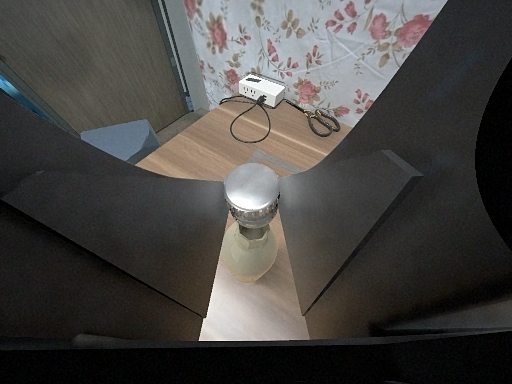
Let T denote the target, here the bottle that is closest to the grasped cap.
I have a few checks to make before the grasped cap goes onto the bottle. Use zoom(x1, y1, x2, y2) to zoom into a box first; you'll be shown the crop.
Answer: zoom(210, 160, 310, 260)
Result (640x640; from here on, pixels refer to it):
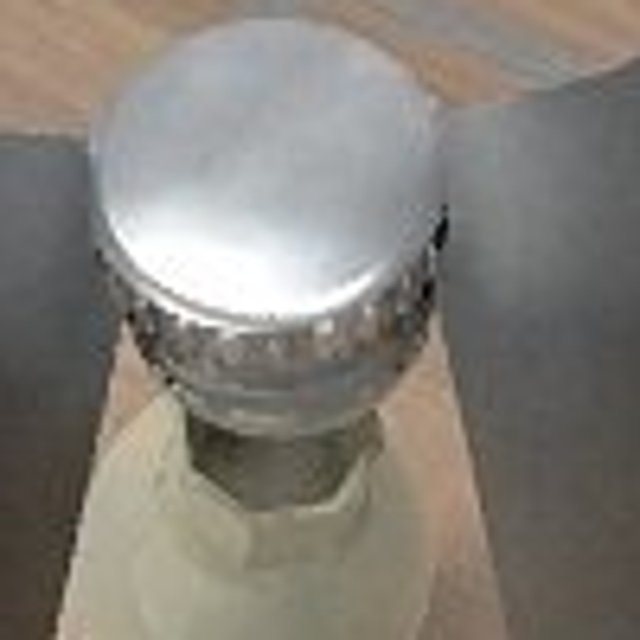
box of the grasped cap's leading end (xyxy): [135, 169, 432, 441]
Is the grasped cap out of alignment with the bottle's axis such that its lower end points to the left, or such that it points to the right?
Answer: right
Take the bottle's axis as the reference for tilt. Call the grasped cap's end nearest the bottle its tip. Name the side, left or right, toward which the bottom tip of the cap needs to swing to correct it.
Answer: left
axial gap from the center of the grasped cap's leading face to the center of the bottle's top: 23.0 mm
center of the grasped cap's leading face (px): [282, 295]
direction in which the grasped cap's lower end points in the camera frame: [0.05, 0.50, 0.87]
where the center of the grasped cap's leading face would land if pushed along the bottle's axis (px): [272, 375]
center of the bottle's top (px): [276, 417]
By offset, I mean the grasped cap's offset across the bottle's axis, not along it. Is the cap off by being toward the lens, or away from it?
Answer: Away from the lens, 5.5 mm.
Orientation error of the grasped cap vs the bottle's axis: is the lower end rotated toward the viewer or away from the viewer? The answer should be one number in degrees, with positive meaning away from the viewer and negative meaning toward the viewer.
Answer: +3
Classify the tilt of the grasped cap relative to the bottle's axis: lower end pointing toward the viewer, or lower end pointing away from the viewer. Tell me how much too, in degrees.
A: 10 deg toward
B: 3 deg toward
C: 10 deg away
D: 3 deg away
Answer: D
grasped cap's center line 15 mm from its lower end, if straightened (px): [291, 226]
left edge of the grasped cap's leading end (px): [137, 281]
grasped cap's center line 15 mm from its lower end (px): [274, 231]
